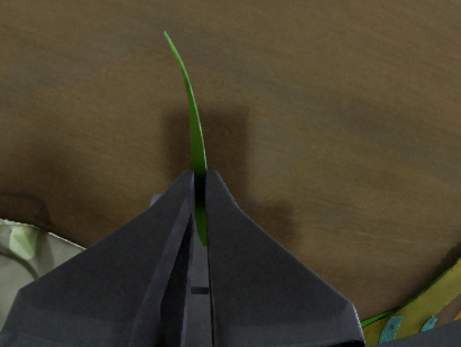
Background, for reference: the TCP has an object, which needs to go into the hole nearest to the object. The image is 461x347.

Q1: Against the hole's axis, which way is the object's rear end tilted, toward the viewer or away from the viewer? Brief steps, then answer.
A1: If it were straight, the object would be seen about 48° from end-on
It's seen about 43° from end-on
Its rear end leans 48 - 43 = 5° toward the viewer, so its leading end points away from the viewer
So: toward
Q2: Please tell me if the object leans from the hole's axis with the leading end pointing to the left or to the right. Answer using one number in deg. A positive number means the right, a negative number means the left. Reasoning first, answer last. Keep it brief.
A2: Leading end at [206, 244]
50 mm back along its center line: [193, 133]
If it were straight, that would be at [208, 126]
The difference has a component of 15.4 px to the left
At about 3.2 px/mm, that's 15.4 / 3.2 = 4.8 mm
Its rear end leans asin(4.8 / 50) = 6° that way, so its leading end points to the right
So: 6
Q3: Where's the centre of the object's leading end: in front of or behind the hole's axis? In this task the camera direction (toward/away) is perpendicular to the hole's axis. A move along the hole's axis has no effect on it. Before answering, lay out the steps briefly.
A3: Leading end at [206, 244], hole at [199, 290]
Gap along the axis ≈ 22.3 mm
Pushed straight in, it lands at [205, 281]
Its miss has a component of 8.8 px away from the viewer
Scale that way ≈ 1.72 px/mm
Offset = 8.8 / 1.72 = 5.1 mm
So: behind
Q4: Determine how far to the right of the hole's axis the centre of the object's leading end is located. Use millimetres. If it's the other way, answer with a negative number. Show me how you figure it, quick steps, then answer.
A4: Leading end at [206, 244], hole at [199, 290]
Gap along the axis ≈ 22.3 mm
Pushed straight in, it lands at [205, 281]
Its miss has a component of 5.4 px to the right
Scale that way ≈ 2.41 px/mm
Offset = 5.4 / 2.41 = 2.2 mm
So: 2.2
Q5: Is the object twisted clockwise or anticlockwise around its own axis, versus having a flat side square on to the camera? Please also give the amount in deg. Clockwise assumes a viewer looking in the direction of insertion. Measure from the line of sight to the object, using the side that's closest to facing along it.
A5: Unclear from this view: somewhere between 34° clockwise and 5° clockwise. I'd look again from closer, or from another side.
